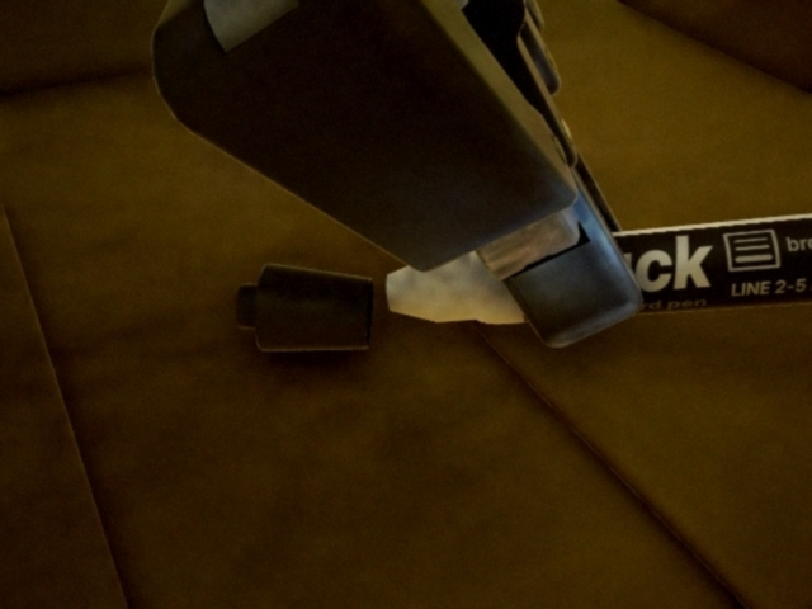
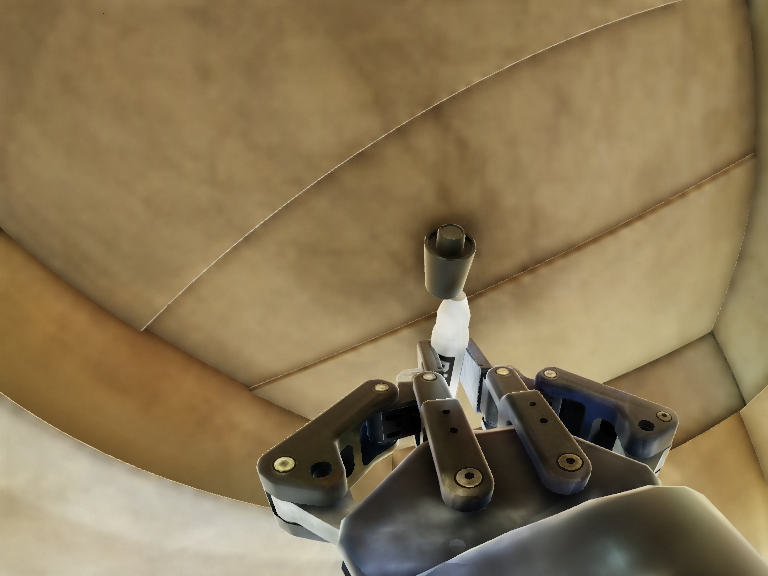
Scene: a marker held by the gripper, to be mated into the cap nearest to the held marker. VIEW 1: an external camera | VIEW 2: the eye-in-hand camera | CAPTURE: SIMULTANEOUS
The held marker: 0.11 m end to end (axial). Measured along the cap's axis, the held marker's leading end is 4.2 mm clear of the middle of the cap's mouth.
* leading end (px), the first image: (389, 292)
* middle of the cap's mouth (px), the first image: (368, 313)
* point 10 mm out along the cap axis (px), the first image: (414, 316)
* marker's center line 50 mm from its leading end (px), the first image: (624, 273)
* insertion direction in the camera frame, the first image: [-1.00, -0.06, 0.03]
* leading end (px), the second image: (456, 295)
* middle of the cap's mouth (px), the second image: (444, 285)
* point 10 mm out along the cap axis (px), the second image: (441, 301)
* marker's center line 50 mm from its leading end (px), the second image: (444, 372)
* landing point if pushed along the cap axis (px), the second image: (457, 288)
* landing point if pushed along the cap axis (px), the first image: (370, 291)
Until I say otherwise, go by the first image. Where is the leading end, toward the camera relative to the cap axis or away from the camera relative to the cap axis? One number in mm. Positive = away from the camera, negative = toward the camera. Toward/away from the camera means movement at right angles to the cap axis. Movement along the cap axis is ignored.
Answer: 3.2
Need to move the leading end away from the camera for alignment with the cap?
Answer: no
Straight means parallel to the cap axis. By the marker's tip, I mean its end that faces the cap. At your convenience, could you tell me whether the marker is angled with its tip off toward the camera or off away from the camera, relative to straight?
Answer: Away
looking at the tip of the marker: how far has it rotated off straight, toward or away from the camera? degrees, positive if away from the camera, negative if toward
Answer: +7.0°
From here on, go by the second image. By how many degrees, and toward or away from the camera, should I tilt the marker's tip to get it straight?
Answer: 10.2 degrees, toward the camera.
